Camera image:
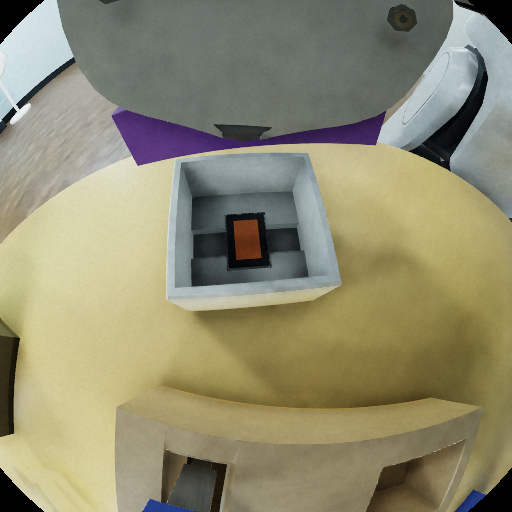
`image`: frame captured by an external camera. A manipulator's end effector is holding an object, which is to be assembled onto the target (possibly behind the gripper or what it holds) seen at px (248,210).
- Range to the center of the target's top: 8.0 cm
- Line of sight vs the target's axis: 31 degrees

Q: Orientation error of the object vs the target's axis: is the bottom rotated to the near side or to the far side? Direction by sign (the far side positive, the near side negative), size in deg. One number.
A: -8

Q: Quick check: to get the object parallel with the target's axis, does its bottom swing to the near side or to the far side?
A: Far side

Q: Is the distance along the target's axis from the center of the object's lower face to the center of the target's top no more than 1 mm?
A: No
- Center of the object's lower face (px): (251, 98)

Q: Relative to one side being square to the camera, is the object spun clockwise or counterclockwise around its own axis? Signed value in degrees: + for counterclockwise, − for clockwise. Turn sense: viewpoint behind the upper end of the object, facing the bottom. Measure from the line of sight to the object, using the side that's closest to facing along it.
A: 0
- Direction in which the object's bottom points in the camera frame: [0.07, 0.47, 0.88]
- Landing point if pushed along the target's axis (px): (248, 142)

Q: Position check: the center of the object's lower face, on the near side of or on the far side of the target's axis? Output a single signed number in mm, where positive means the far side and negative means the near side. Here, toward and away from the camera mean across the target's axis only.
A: 34.8

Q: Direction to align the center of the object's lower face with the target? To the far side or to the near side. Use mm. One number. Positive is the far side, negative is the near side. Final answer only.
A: -34.8
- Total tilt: 11 degrees
